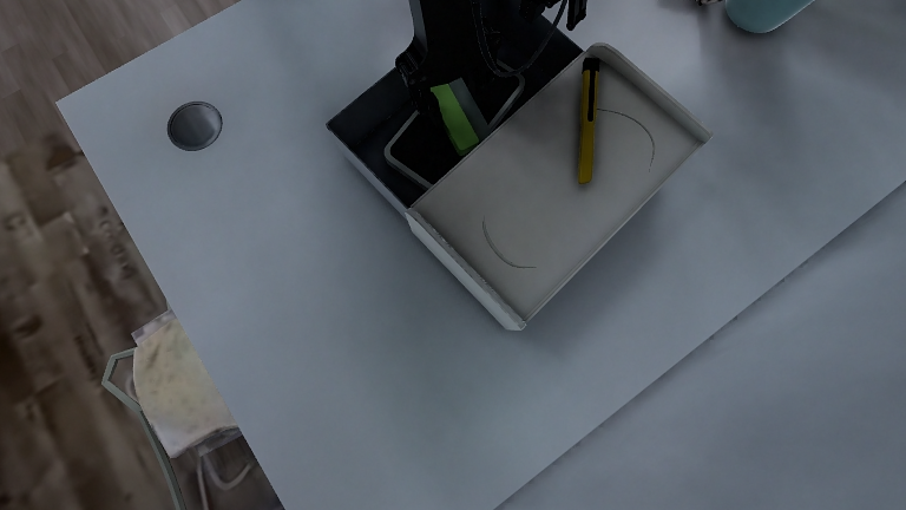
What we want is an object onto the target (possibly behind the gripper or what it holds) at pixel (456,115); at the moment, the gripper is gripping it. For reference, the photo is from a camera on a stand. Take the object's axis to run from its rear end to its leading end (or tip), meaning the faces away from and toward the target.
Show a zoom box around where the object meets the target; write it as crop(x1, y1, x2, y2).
crop(290, 0, 590, 300)
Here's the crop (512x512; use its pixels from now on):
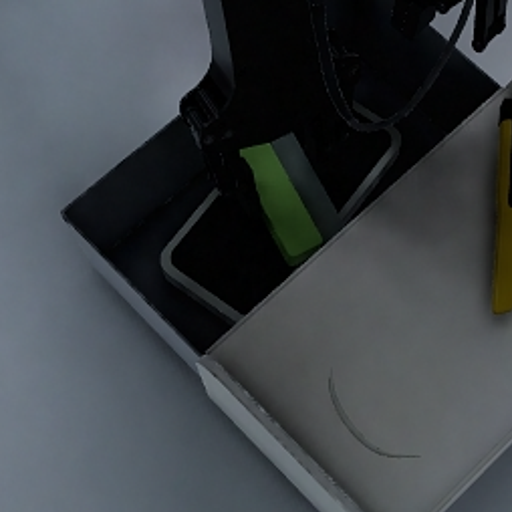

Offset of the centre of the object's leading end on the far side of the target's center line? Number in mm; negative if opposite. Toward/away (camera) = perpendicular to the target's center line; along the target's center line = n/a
-1

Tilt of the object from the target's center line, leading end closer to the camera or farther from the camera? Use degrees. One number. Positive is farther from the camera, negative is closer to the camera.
+5
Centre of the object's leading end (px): (283, 191)
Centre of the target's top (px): (283, 197)
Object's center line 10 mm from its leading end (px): (284, 183)
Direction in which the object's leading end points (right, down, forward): [-0.05, 0.10, 0.99]
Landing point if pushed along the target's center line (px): (283, 198)
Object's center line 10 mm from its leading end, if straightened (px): (284, 182)
